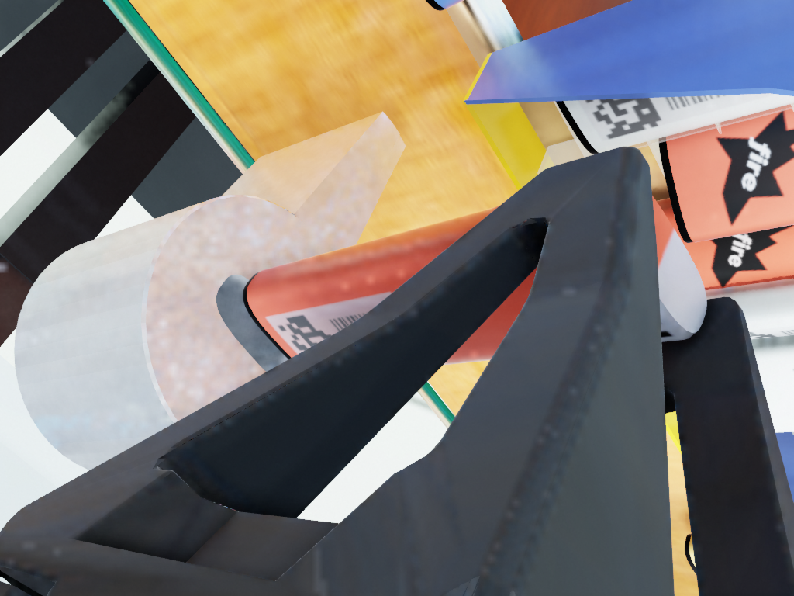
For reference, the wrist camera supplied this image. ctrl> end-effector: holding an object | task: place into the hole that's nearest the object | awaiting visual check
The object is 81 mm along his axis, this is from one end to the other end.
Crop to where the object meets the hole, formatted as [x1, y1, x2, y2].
[140, 170, 440, 470]
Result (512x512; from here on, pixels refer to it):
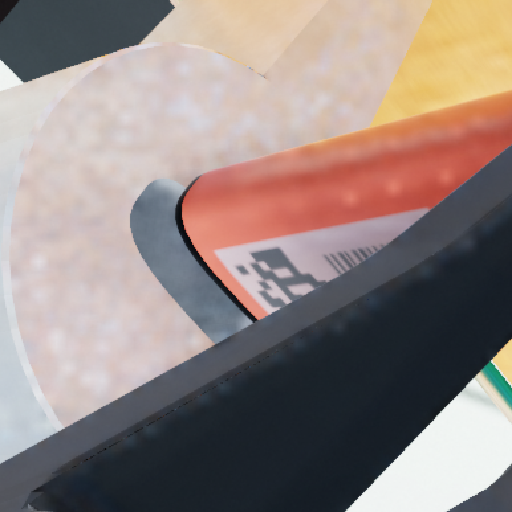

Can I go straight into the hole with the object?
Not yet. Tilt the object's rear end 8 degrees farther from the camera, pivoting on its leading end. Move the object 0.6 mm closer to the camera. Then slide it straight in.
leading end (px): (255, 265)
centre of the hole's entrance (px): (209, 273)
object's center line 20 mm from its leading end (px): (369, 244)
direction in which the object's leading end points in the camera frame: [-0.67, 0.13, 0.73]

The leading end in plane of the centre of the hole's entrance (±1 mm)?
no
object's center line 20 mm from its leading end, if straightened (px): (387, 240)
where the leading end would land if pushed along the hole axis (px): (213, 273)
